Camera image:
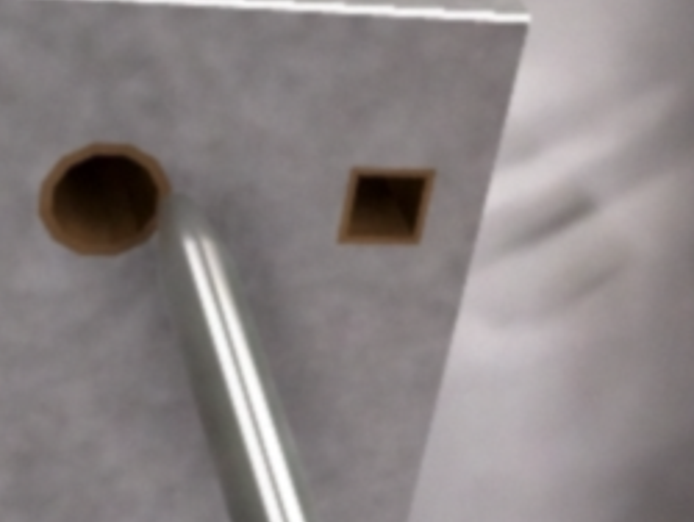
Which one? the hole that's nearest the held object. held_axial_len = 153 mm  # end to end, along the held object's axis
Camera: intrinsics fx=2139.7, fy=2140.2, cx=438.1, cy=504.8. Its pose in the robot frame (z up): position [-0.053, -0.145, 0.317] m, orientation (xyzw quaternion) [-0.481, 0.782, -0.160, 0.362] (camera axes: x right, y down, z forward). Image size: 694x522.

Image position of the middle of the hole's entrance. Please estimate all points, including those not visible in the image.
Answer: (105, 200)

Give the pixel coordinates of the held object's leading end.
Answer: (175, 206)

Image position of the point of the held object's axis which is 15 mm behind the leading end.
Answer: (227, 370)

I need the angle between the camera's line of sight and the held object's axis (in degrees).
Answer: 44

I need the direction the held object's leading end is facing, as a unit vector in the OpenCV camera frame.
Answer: [-0.28, -0.75, 0.59]

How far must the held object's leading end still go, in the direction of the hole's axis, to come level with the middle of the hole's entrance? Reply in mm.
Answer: 3.0 mm

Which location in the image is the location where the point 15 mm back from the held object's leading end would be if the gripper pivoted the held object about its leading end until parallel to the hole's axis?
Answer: (221, 339)

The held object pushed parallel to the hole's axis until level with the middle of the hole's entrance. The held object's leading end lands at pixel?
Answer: (167, 181)

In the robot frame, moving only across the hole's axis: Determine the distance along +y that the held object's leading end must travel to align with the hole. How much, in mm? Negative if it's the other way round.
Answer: 4.1

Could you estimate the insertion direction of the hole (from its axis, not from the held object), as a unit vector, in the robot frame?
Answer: [1.00, 0.00, 0.00]

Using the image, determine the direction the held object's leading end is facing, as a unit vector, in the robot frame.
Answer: [0.99, -0.06, 0.16]

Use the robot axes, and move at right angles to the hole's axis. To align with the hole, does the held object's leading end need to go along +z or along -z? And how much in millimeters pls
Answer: 1.1 mm +z

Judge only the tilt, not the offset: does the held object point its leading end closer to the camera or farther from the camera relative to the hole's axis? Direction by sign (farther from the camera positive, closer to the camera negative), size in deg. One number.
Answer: -10

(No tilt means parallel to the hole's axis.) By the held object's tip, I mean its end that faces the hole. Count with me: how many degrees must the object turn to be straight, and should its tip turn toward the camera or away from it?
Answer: 10 degrees, away from the camera.
